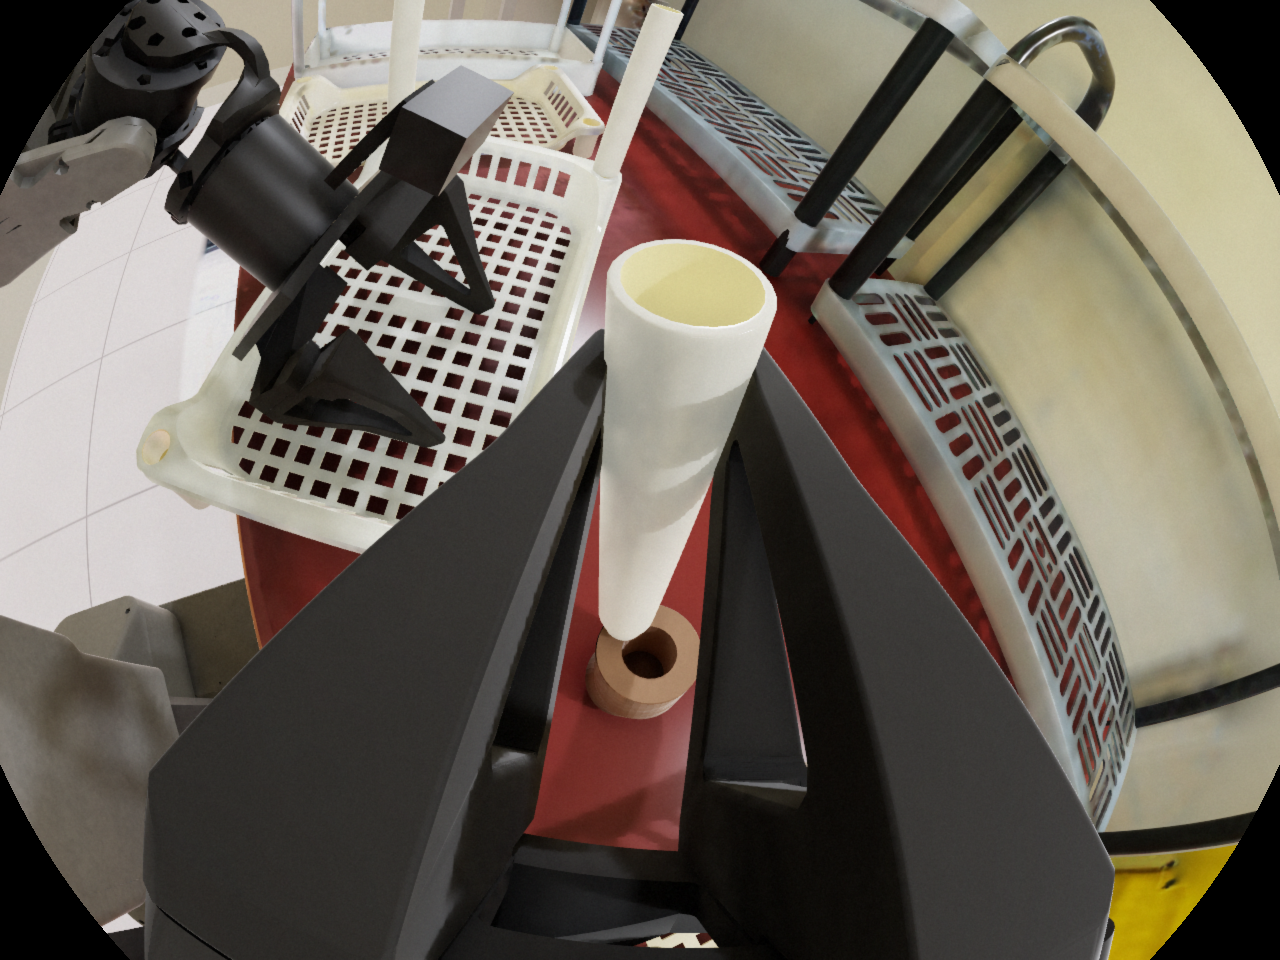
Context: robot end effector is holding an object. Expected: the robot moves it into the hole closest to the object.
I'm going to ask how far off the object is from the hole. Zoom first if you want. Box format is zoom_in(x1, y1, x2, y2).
zoom_in(490, 450, 740, 700)
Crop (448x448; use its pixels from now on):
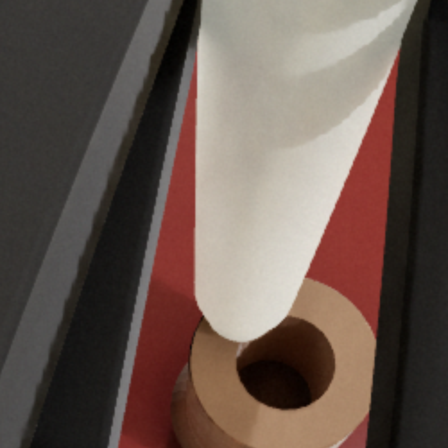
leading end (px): x=240, y=307
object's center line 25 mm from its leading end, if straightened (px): x=250, y=260
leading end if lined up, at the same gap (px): x=287, y=359
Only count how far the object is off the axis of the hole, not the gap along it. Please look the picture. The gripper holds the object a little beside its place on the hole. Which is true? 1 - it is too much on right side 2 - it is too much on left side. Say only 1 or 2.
2
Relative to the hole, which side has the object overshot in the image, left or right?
Left
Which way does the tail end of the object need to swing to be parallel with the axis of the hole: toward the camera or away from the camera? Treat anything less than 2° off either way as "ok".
away
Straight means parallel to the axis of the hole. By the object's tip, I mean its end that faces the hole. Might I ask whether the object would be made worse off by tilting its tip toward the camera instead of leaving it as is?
No
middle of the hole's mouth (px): x=285, y=362
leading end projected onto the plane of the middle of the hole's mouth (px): x=239, y=310
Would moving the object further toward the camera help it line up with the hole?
Yes
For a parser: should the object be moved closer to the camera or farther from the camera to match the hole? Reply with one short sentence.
It should be moved closer to the camera.
